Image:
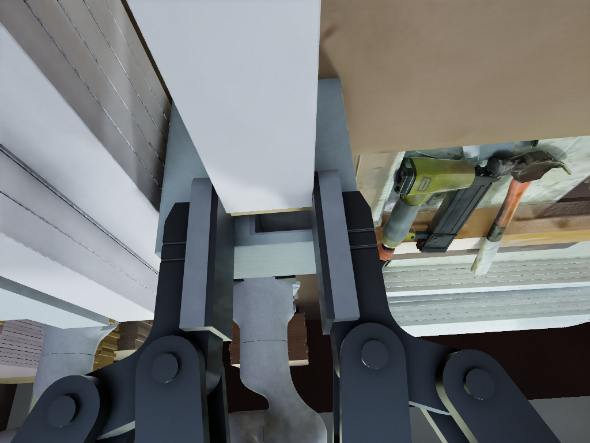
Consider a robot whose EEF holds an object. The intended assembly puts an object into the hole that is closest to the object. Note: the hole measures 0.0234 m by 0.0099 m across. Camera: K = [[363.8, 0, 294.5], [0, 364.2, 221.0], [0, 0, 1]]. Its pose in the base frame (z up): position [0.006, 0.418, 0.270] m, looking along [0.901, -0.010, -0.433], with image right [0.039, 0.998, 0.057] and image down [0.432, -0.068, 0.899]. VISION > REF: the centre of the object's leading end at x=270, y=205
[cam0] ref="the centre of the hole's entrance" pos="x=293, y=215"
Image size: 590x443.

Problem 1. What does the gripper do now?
Shift the object 6 mm right. Then slide it straight in.
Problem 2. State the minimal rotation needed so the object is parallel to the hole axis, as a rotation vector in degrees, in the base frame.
[0, -2, 1]
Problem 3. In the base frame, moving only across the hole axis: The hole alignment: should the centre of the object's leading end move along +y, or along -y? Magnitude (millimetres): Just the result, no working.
6 mm +y
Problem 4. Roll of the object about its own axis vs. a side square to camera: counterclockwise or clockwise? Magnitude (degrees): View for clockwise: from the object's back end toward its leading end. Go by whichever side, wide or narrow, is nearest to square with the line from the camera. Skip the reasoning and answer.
7° clockwise
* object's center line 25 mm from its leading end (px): x=260, y=154
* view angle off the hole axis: 27°
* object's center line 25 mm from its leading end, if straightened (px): x=259, y=151
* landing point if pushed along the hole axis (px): x=273, y=218
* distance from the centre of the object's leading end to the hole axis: 6 mm
